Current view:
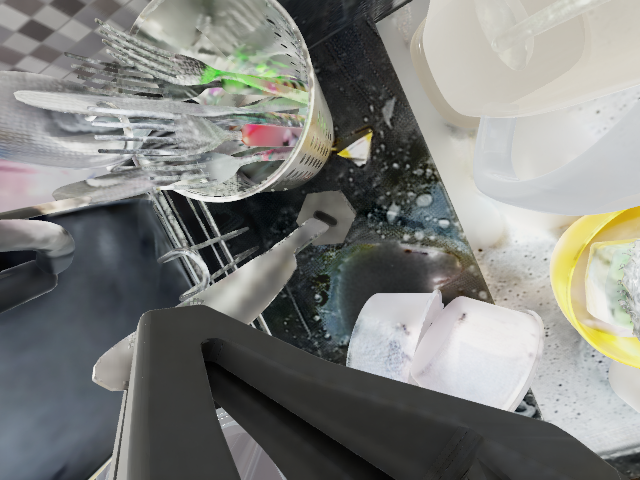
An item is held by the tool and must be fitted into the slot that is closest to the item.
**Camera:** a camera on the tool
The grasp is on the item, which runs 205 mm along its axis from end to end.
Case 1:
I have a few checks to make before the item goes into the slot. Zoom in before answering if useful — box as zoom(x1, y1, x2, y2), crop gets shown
zoom(270, 180, 370, 280)
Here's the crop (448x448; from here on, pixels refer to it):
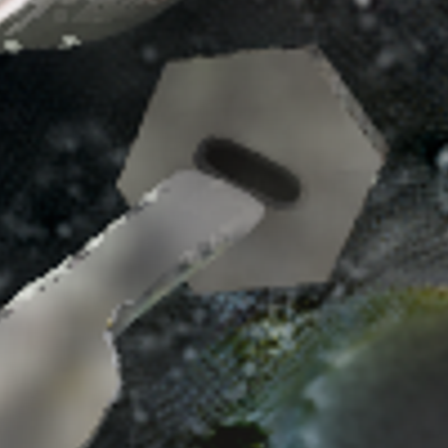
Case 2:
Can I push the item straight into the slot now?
Yes. It's lined up and straight, so push it straight in.
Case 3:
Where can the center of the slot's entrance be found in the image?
(247, 173)
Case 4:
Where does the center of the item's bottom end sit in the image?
(226, 189)
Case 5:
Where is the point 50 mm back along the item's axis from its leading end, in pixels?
(176, 233)
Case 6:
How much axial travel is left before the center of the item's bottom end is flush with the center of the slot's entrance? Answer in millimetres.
Hard to tell when looking along the axis: roughly 2 to 29 mm. A side view would help.
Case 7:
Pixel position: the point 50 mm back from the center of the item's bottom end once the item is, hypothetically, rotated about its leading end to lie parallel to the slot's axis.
(178, 229)
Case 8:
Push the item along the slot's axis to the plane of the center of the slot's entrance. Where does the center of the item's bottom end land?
(240, 178)
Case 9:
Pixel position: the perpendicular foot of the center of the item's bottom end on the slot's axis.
(234, 183)
